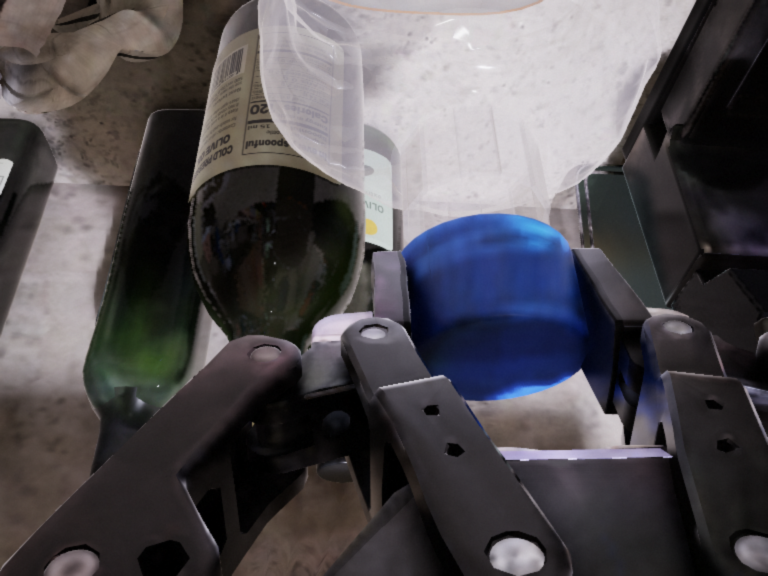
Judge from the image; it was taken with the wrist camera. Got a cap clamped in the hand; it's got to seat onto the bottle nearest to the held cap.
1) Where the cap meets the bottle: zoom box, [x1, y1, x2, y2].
[350, 20, 660, 330]
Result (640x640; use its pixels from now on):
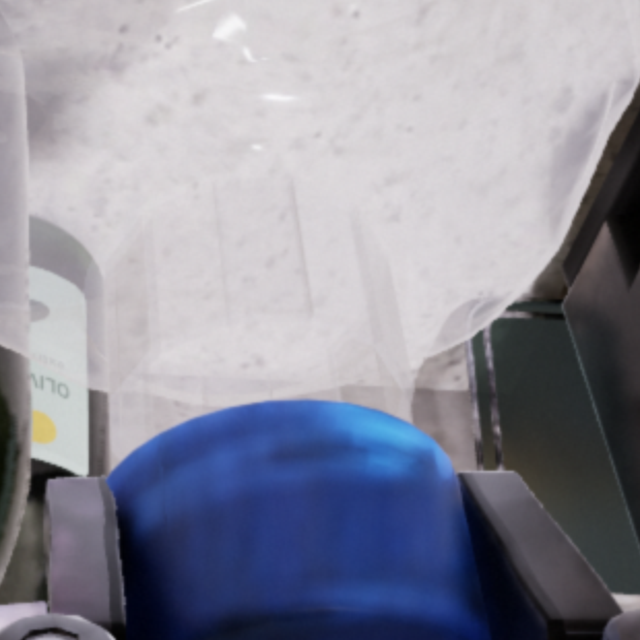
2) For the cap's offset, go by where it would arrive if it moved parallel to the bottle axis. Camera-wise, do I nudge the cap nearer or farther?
nearer
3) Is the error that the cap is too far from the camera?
Yes
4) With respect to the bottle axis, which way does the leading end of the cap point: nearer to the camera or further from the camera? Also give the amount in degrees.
Nearer, 3°
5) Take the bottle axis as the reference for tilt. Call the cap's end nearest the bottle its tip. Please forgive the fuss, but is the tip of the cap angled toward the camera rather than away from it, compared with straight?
Yes
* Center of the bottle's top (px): (259, 420)
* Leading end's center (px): (271, 506)
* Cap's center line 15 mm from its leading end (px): (285, 619)
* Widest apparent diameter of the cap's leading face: 366 px
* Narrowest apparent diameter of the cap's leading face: 202 px
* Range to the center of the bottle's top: 17.9 cm
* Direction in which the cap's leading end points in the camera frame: [-0.03, -0.84, 0.54]
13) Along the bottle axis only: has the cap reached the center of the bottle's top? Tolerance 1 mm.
No
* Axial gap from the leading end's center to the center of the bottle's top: 11.1 mm
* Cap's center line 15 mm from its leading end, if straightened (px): (285, 614)
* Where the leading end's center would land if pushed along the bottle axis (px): (263, 433)
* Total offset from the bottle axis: 2.5 mm
